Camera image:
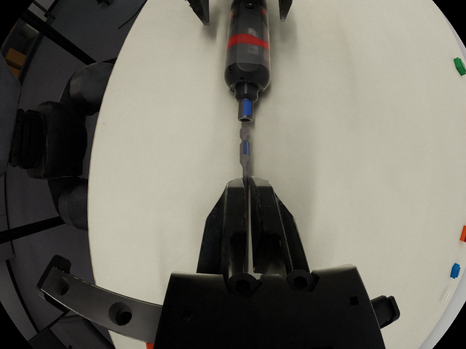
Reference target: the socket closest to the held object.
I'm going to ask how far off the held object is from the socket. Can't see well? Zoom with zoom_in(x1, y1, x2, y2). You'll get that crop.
zoom_in(200, 90, 300, 190)
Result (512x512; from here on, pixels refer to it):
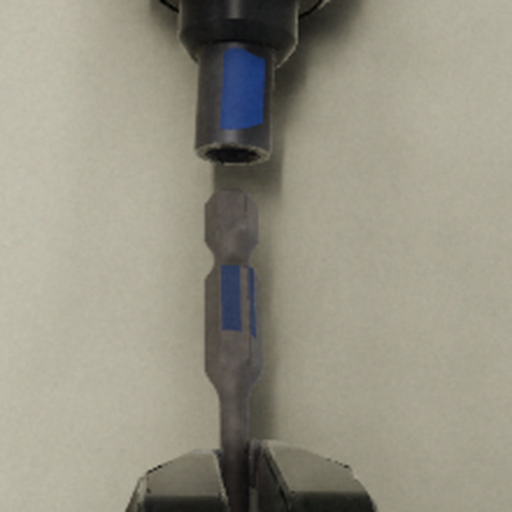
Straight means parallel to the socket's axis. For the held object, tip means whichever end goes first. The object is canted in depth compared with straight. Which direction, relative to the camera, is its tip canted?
Away from the camera
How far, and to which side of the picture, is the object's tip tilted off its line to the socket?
3° to the left
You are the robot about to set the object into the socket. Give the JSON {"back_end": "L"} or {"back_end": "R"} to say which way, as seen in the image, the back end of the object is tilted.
{"back_end": "R"}
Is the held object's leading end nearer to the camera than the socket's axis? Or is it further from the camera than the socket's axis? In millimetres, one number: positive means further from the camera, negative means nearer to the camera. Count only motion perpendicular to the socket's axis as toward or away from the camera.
-0.6
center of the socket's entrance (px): (232, 155)
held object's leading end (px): (230, 199)
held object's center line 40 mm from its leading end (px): (234, 488)
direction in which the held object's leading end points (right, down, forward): [0.02, -0.93, 0.37]
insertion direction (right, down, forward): [0.06, -1.00, -0.02]
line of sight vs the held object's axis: 54 degrees
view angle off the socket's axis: 74 degrees
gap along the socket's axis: 6.3 mm
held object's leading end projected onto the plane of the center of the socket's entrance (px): (232, 154)
